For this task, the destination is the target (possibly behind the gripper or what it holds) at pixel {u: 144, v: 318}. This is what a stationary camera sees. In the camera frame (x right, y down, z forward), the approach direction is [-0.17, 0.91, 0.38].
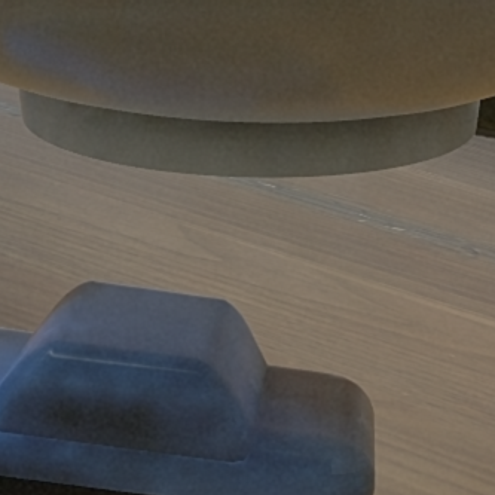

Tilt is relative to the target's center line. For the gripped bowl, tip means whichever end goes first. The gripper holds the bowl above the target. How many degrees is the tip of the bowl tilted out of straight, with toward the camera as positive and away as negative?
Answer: -3.0°
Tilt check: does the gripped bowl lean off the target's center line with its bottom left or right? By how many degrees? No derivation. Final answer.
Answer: 7.0 degrees right
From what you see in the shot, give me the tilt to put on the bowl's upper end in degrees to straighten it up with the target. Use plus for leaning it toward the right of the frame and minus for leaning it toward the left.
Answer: 7.0°
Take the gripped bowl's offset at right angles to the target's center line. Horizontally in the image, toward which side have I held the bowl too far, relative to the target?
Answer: The right.
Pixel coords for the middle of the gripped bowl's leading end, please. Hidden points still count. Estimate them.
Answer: (253, 113)
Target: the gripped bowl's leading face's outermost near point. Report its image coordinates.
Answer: (256, 178)
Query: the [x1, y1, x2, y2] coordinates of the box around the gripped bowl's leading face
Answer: [21, 65, 477, 178]
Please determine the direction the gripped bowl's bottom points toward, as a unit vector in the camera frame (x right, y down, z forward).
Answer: [-0.05, 0.89, 0.45]
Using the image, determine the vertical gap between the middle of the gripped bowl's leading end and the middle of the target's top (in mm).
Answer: 28.1
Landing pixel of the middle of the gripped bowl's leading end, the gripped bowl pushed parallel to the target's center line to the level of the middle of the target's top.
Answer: (228, 327)
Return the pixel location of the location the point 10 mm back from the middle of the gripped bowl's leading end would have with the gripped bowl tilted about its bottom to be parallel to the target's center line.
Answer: (263, 31)
